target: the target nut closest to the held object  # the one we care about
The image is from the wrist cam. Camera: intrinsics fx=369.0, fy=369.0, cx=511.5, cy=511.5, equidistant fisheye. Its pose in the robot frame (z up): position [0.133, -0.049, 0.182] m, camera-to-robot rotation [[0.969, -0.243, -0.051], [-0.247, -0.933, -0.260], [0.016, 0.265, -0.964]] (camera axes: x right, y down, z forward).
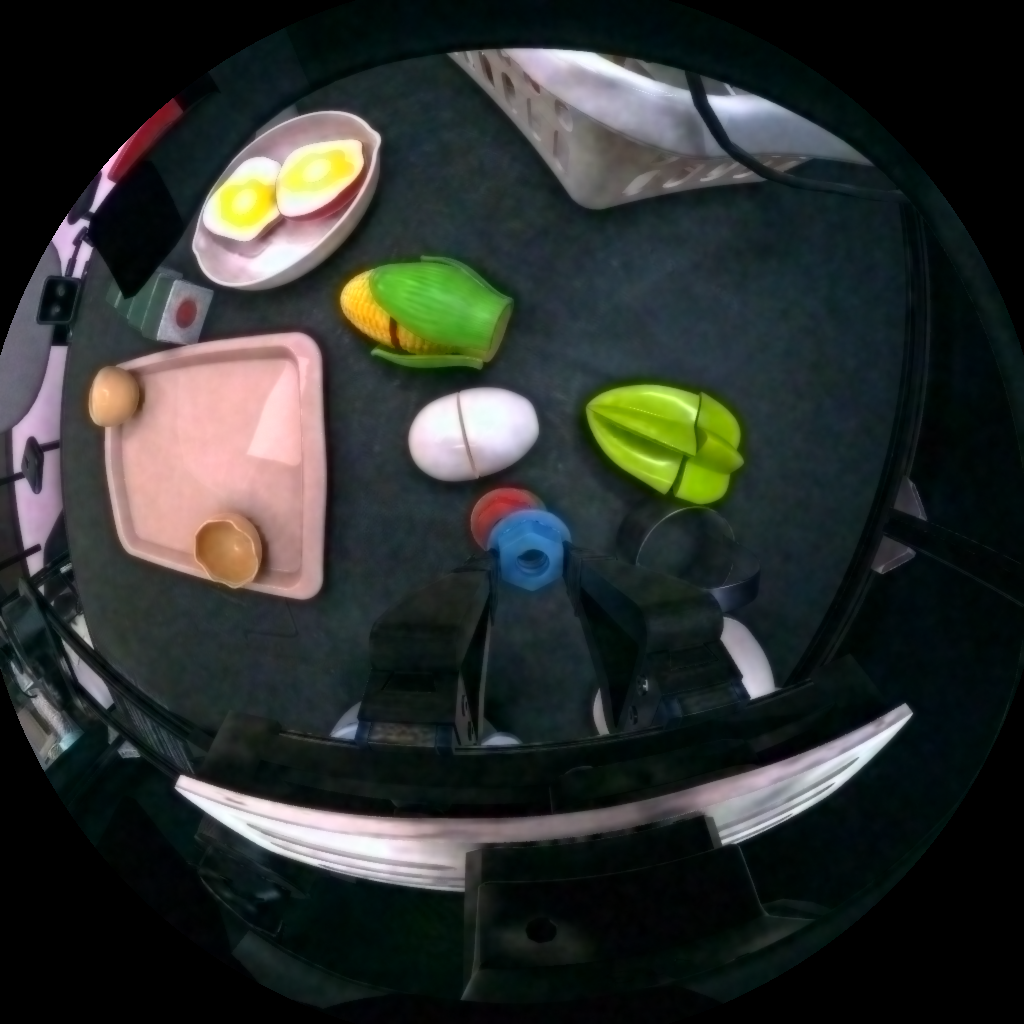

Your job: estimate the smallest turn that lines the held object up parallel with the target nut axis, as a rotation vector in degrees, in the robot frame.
[-11, 1, 0]
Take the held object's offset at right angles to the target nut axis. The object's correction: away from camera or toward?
Toward the camera.
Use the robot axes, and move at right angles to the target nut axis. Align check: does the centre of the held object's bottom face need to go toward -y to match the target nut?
No
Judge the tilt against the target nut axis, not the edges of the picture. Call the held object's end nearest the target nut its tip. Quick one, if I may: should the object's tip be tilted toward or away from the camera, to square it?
Away
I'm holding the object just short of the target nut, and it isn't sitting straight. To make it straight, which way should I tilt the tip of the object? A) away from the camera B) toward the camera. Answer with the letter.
A
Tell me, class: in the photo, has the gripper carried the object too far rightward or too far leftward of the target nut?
It has carried it too far rightward.
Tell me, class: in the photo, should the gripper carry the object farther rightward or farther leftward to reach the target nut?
It should carry it farther leftward.
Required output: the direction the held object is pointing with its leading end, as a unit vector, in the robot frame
[0.02, 0.19, -0.98]
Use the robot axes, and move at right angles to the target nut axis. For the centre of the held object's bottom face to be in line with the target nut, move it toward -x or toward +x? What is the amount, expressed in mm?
-x, 8.1 mm
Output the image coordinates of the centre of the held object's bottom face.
(529, 545)
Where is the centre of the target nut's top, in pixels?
(507, 531)
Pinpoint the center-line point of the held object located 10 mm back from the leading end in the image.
(531, 559)
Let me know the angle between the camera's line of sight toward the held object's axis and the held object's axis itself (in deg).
32°
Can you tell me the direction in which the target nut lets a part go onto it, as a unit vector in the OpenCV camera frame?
[-0.02, -0.26, 0.96]
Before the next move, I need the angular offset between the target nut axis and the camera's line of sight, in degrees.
18°
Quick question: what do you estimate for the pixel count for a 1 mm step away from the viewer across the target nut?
2.2
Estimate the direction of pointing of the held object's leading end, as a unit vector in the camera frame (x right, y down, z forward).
[-0.04, -0.44, 0.89]
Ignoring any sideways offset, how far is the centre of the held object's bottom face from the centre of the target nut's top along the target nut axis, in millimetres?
13.1 mm
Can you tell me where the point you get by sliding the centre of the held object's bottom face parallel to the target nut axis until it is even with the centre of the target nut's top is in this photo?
(527, 535)
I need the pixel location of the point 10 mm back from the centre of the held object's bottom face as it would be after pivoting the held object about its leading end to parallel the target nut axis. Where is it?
(531, 555)
